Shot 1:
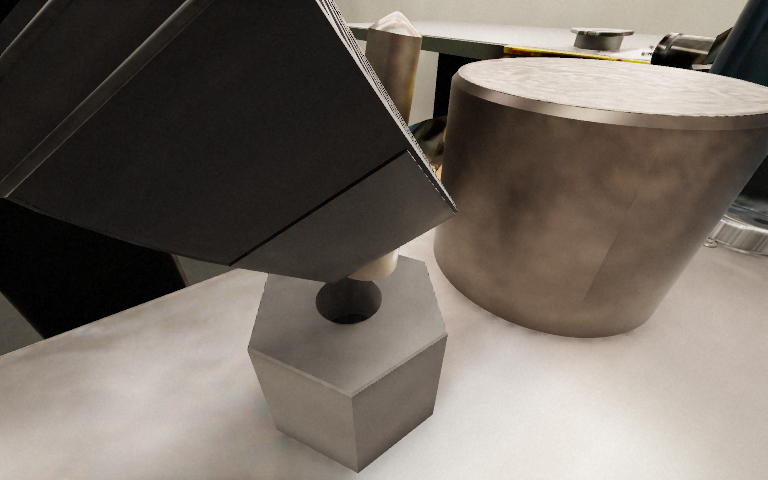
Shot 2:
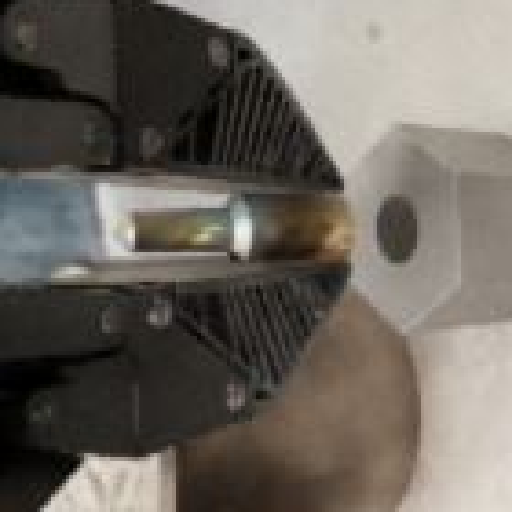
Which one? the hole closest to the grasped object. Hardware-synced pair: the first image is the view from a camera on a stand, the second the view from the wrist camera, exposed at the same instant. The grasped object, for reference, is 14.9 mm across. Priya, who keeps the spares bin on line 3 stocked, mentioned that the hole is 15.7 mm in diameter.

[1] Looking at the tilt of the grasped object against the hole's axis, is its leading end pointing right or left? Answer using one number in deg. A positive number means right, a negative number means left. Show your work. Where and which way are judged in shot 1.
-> Leading end at [362, 257]
30 mm back along its center line: [383, 114]
If it were straight, that would be at [356, 113]
The difference has a component of 26.7 px right
At about 6.09 px/mm, that's 26.7 / 6.09 = 4.4 mm
Its tail end leans asin(4.4 / 30) = 8° that way, so its leading end points left
Final answer: -8
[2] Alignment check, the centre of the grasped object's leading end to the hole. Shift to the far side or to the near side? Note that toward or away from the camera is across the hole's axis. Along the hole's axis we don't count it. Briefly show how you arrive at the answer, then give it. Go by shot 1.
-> Shot 1: leading end at [362, 257], hole at [349, 298]
Shot 2: leading end at [339, 227], hole at [396, 229]
Let g be the gap along the axis, d the offset away from shot 1's camera, and s the offset to the right in shot 1
s ≈ 3.5 mm
In shot 1 it looks 8.4 mm out along the axis: 0.7 g + 0.71 d - 0.02 s = 8.4
In shot 2 it looks -0.6 mm across the axis (down is positive): 1.0 d = -0.6
Solving: g = 12.7 mm, d = -0.6 mm
Final answer: Far side
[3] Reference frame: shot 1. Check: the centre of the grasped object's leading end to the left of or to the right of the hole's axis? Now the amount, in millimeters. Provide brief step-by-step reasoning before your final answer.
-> Leading end at [362, 257], hole at [349, 298]
Gap along the axis ≈ 12.7 mm
Pushed straight in, it lands at [363, 299]
Its miss has a component of 14.6 px right
Scale that way ≈ 4.22 px/mm
Offset = 14.6 / 4.22 = 3.5 mm
Final answer: Right, 3.5 mm
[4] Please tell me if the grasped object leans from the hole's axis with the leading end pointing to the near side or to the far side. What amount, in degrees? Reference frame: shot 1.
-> Near side, 1°
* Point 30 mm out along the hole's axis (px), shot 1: [340, 183]
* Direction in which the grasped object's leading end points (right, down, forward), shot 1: [-0.15, 0.82, 0.56]
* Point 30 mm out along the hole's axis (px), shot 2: [273, 231]
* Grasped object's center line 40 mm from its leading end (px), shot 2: [138, 231]
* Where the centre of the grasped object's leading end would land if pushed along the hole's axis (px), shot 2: [387, 227]
